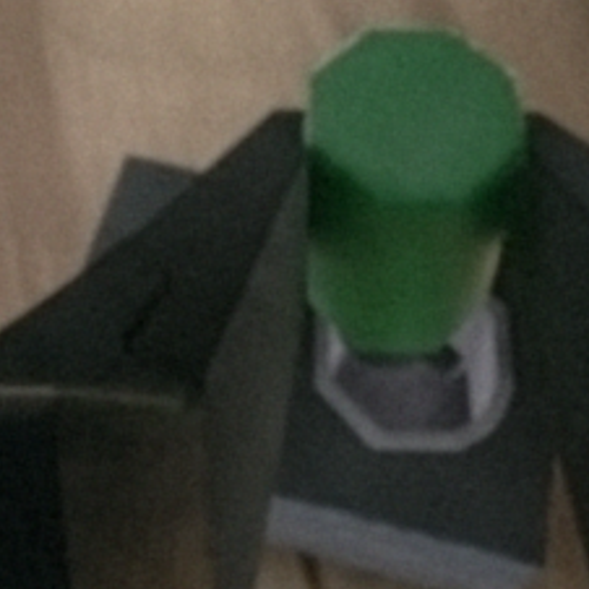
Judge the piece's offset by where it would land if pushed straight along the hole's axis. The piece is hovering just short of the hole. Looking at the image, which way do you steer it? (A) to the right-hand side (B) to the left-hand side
A

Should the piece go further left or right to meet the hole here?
right

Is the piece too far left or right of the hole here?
left

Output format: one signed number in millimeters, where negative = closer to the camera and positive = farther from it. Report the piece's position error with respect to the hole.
1.4

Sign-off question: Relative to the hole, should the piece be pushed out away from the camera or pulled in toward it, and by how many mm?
In toward the camera, 1.4 mm

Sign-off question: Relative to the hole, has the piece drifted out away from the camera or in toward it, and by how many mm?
Out away from the camera, 1.4 mm

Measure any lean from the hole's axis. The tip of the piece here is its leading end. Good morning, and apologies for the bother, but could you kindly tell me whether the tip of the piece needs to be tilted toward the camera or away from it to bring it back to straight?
Away

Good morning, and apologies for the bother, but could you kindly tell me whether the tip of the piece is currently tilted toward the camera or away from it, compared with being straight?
Toward

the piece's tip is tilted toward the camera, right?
yes
